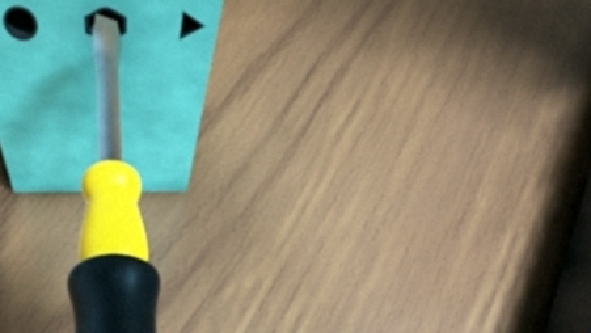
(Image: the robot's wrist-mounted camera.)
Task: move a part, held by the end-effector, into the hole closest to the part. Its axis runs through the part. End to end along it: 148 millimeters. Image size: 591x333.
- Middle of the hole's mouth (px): (105, 24)
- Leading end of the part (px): (105, 19)

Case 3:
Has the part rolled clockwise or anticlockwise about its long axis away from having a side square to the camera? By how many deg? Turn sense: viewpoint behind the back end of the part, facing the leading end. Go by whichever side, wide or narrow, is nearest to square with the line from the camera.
19 deg clockwise
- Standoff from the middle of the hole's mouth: 8.4 mm

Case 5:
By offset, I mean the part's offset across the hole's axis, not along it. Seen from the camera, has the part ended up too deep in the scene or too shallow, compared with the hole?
Too shallow

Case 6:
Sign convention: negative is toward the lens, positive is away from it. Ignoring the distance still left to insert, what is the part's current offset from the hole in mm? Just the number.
-7.1
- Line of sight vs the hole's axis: 34 deg
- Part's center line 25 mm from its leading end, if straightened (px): (108, 98)
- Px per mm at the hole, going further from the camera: 4.0

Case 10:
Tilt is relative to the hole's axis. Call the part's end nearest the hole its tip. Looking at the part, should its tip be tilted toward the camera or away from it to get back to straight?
away

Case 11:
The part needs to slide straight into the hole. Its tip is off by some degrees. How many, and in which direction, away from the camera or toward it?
2 degrees, toward the camera.
